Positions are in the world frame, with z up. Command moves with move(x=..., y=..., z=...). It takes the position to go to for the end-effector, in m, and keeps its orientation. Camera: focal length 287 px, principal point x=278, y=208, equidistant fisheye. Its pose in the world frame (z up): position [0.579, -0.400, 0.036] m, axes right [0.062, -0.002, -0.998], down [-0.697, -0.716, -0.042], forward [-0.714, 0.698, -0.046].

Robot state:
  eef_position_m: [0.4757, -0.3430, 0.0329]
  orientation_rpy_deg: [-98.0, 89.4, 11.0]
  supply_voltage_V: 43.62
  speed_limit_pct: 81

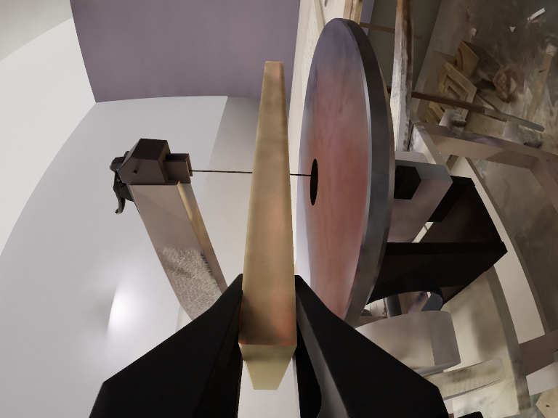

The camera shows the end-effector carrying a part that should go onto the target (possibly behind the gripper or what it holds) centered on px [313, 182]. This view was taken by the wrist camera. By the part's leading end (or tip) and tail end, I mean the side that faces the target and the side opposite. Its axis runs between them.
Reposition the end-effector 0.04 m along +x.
move(x=0.5157, y=-0.3430, z=0.0329)

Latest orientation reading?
[-98.0, 89.4, 11.0]
